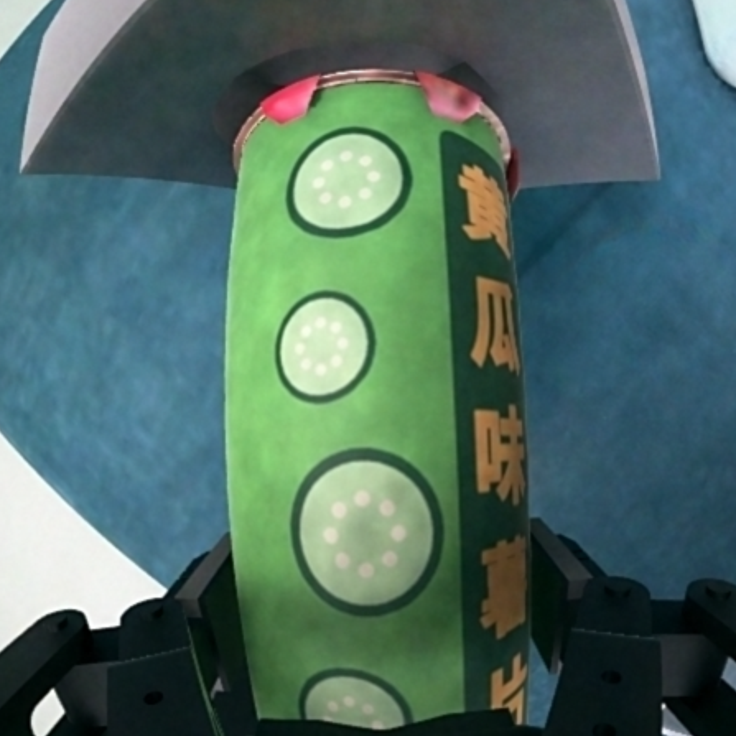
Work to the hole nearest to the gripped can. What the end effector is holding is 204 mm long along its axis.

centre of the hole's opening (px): (358, 116)
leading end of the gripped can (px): (375, 161)
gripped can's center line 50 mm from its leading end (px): (377, 348)
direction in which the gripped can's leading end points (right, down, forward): [-0.04, -1.00, -0.03]
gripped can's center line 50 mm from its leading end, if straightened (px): (384, 353)
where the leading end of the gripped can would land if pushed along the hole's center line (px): (374, 121)

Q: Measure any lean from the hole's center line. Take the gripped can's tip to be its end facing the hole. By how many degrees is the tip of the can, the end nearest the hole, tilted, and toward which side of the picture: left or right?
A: 2° to the right

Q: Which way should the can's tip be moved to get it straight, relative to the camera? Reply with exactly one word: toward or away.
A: toward

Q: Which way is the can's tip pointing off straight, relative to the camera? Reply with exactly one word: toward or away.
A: away

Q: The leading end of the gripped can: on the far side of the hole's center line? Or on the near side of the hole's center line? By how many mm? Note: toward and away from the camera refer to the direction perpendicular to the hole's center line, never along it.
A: far side, 3.5 mm
